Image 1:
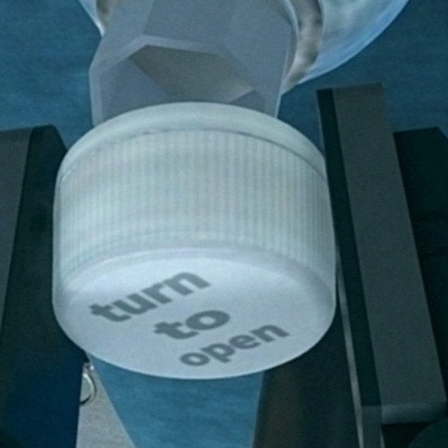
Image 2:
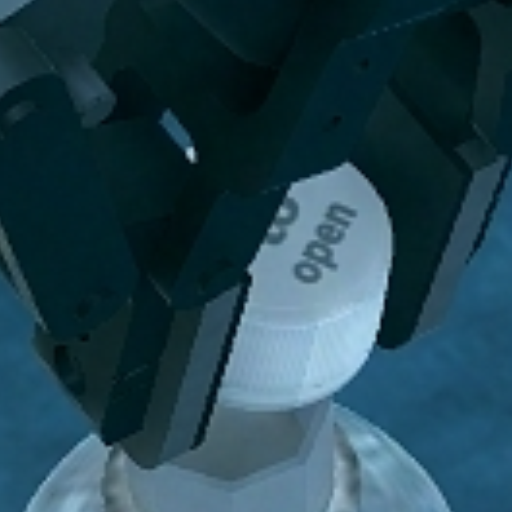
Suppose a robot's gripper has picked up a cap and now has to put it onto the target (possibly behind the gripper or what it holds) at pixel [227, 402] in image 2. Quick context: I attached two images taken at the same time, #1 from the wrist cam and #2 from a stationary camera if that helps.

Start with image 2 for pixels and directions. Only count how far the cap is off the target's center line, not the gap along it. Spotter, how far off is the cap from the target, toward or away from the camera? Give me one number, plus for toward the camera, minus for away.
-4 mm
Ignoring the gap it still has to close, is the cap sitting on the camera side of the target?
No
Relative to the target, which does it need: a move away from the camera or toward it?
toward
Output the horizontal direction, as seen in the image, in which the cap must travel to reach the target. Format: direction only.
left
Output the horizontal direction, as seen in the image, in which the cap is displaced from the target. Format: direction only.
right
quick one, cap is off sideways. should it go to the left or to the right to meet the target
to the left
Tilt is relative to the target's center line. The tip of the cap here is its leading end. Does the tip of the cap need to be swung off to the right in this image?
Yes.
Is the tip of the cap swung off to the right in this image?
No.
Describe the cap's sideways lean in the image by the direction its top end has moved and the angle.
Right, 12°
